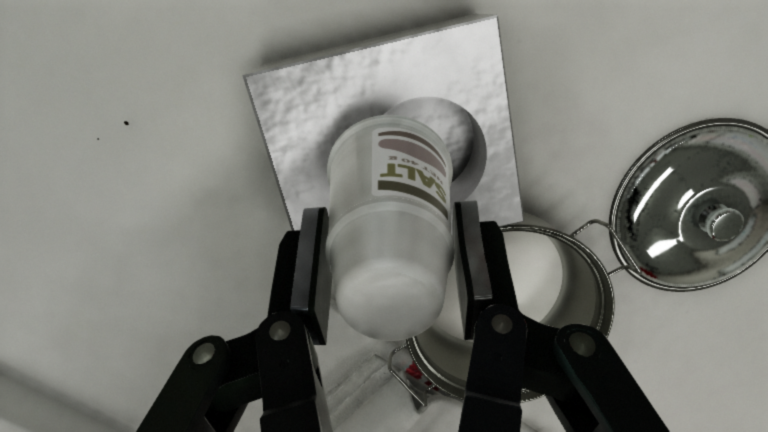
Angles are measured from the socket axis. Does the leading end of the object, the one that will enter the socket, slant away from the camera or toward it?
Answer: toward
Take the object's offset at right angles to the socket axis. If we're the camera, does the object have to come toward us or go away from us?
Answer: away from us
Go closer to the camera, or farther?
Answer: Farther.
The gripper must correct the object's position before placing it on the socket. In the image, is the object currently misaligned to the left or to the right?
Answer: To the left
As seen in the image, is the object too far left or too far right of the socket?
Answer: Too far left
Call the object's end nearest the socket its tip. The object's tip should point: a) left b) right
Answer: a
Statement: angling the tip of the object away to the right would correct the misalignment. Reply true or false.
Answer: false
